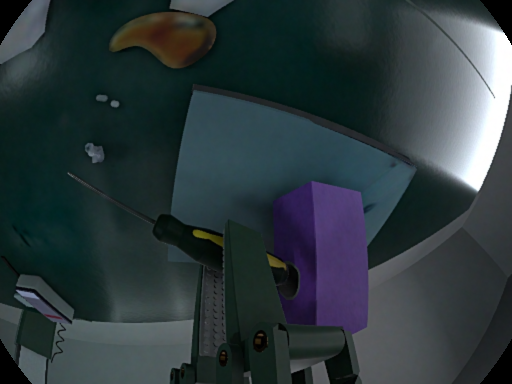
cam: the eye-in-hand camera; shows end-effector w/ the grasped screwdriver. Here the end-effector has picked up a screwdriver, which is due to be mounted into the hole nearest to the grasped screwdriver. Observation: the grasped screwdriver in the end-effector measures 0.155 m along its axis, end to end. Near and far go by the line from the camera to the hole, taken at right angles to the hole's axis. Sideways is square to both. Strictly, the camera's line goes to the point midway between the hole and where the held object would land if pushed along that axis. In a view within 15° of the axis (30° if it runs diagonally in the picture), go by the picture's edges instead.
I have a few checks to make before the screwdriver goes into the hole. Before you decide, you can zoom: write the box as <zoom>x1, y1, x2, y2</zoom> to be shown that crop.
<zoom>160, 194, 350, 384</zoom>
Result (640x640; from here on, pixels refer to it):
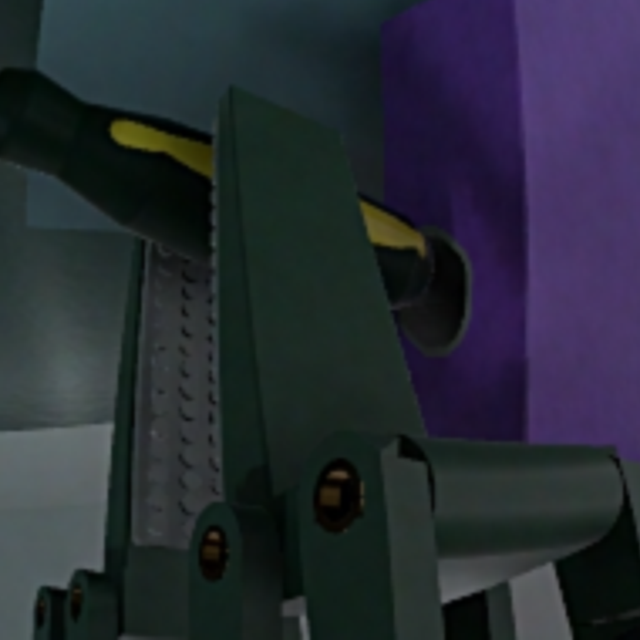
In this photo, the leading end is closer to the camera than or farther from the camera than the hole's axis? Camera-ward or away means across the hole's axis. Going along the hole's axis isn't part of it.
closer
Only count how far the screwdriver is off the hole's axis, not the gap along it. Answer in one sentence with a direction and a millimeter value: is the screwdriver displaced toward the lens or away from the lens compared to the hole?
It is displaced 6.6 mm toward the lens.
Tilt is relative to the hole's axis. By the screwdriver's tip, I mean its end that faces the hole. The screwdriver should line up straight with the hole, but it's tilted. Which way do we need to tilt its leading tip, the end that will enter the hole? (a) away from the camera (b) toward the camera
b
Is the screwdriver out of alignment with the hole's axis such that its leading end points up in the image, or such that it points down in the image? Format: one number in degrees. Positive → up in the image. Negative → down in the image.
-17.7
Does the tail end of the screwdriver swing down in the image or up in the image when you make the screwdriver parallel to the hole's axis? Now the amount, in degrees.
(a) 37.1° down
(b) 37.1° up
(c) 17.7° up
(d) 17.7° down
d
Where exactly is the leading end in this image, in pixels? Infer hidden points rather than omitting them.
[416, 274]
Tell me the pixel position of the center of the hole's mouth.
[430, 292]
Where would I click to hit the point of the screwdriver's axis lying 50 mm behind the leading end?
[207, 198]
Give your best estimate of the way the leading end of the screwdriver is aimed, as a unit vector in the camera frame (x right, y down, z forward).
[0.81, 0.46, 0.36]
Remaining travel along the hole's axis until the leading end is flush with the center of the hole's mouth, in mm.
7.6 mm
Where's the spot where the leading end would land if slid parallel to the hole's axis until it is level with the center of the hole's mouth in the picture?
[445, 271]
